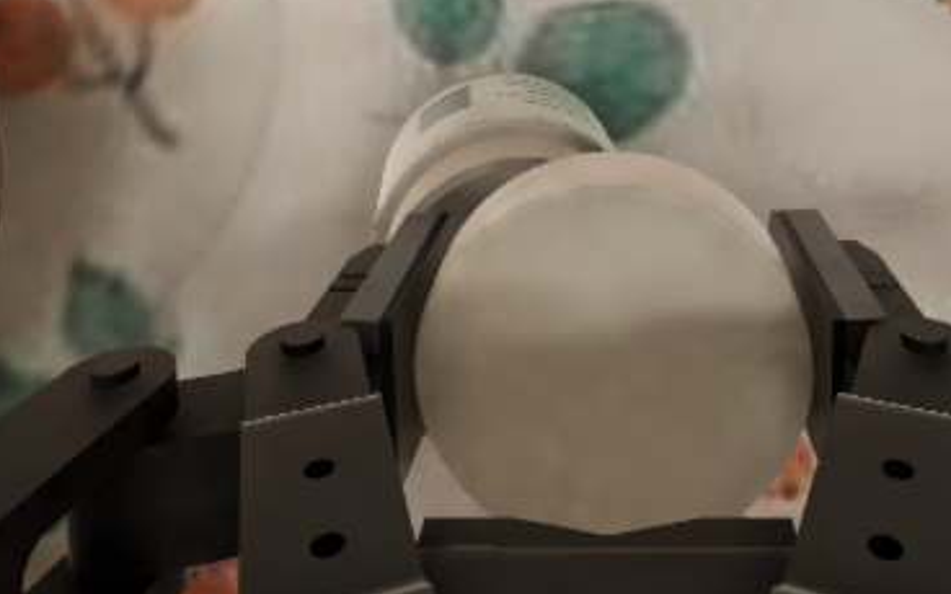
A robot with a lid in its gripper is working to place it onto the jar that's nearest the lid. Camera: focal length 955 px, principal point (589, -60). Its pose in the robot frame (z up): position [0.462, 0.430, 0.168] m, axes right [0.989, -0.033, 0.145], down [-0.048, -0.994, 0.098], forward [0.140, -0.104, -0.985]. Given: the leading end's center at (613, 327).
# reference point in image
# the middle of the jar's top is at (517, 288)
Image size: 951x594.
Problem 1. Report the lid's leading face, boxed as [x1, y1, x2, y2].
[432, 150, 796, 495]
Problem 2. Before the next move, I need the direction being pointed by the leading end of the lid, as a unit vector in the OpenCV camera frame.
[0.03, -0.12, 0.99]
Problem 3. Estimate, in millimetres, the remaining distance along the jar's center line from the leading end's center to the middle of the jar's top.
19 mm
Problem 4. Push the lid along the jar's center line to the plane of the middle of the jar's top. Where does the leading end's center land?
(592, 266)
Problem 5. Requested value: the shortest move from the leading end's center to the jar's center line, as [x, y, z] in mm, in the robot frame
[-12.0, -2.4, 0.0]
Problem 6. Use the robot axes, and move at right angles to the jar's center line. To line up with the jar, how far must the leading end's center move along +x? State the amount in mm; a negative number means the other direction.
-12
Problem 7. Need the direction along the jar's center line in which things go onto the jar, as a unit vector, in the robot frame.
[0.00, 0.00, -1.00]
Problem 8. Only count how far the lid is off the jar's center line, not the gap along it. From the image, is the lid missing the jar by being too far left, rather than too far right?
No
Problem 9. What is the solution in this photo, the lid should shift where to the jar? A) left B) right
A
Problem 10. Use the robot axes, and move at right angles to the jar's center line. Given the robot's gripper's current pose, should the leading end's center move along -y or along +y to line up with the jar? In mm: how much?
2 mm -y
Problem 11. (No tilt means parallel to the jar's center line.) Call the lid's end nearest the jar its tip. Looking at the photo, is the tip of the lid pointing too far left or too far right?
It's pointing too far right.
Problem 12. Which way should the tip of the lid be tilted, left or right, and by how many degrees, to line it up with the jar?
Left, 10 degrees
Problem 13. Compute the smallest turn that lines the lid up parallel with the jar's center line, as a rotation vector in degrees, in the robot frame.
[-1, 10, 0]
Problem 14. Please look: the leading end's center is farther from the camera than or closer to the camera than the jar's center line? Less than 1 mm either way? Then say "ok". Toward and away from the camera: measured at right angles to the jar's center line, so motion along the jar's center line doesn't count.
ok
